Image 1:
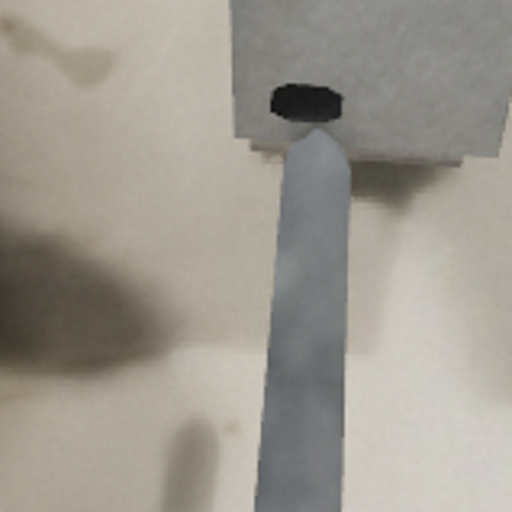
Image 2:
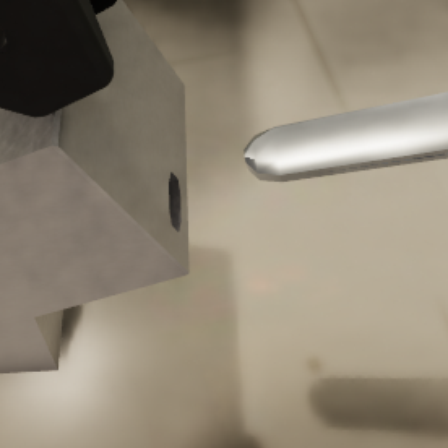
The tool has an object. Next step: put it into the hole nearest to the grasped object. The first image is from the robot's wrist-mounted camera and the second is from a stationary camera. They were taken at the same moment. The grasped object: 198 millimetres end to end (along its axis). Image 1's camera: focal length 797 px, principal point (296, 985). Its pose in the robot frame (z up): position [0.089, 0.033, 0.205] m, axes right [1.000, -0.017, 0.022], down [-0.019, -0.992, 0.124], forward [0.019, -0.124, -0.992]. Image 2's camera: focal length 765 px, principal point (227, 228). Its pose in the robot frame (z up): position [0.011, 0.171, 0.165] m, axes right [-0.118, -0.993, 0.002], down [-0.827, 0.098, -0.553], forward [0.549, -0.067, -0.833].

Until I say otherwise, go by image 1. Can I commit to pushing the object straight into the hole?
Not yet. Swing the object's tail end 12.3° closer to the camera, pivoting on its leading end. Shift the object 2.4 mm left and 2.5 mm farther from the camera. Then push it straight in.
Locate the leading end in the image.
(318, 143)
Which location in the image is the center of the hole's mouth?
(306, 103)
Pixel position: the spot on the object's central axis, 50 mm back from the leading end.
(303, 421)
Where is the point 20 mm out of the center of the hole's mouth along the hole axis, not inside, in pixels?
(302, 176)
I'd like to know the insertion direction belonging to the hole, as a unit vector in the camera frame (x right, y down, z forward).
[0.04, -0.95, 0.30]
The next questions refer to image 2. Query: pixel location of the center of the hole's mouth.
(175, 201)
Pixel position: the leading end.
(246, 159)
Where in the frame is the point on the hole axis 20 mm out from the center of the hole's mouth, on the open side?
(272, 171)
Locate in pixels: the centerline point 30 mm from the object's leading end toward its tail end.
(412, 130)
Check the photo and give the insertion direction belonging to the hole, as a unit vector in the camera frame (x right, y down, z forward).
[-0.91, 0.27, 0.32]
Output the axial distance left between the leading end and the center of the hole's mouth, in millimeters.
16.0 mm
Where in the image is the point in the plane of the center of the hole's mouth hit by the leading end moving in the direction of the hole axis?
(168, 184)
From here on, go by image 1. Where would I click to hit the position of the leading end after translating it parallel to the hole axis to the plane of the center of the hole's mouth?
(321, 85)
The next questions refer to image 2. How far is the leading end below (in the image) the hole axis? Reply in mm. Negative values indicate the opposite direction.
-3.4
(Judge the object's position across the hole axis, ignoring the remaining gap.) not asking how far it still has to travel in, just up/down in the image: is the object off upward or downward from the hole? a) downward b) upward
b
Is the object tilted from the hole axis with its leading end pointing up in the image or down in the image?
up
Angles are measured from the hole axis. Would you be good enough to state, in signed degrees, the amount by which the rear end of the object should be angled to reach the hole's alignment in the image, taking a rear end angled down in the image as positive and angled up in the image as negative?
-7.9°
